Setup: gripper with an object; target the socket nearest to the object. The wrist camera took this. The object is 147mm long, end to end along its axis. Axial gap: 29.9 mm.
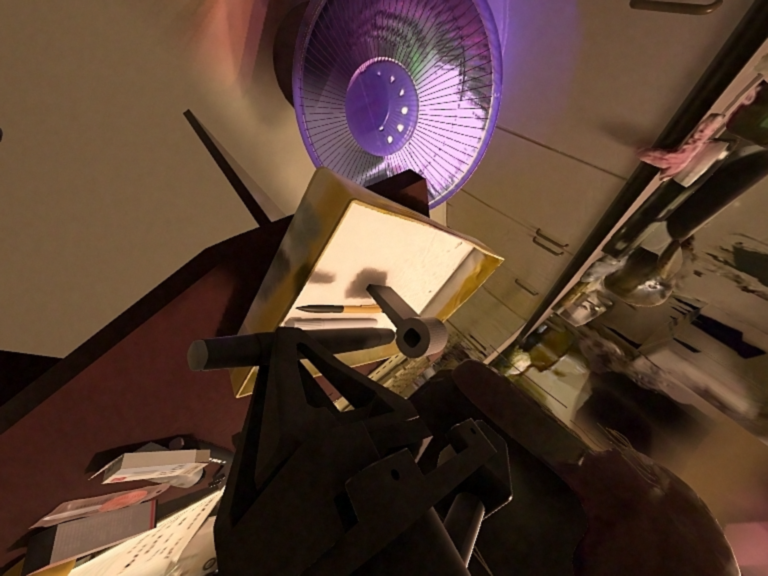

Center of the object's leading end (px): [390, 335]
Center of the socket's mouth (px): [411, 337]
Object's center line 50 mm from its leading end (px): [351, 339]
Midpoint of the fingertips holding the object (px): [281, 337]
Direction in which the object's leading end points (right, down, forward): [0.59, 0.09, 0.80]
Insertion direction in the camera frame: [0.58, 0.07, 0.81]
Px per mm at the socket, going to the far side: 0.9
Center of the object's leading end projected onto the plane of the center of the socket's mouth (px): [408, 333]
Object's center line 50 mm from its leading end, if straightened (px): [351, 341]
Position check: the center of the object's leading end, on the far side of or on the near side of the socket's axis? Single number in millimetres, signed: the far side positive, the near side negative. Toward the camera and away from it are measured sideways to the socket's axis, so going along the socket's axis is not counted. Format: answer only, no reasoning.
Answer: 2.8
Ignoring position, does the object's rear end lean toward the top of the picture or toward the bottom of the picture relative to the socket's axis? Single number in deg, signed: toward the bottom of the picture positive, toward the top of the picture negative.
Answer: -1.2
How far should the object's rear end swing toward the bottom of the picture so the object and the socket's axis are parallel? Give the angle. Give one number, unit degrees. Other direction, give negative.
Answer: 1.2
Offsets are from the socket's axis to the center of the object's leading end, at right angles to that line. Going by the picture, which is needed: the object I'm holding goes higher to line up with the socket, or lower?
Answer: lower
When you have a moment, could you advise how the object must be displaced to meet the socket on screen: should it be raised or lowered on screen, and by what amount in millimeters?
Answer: Lowered, 4.5 mm
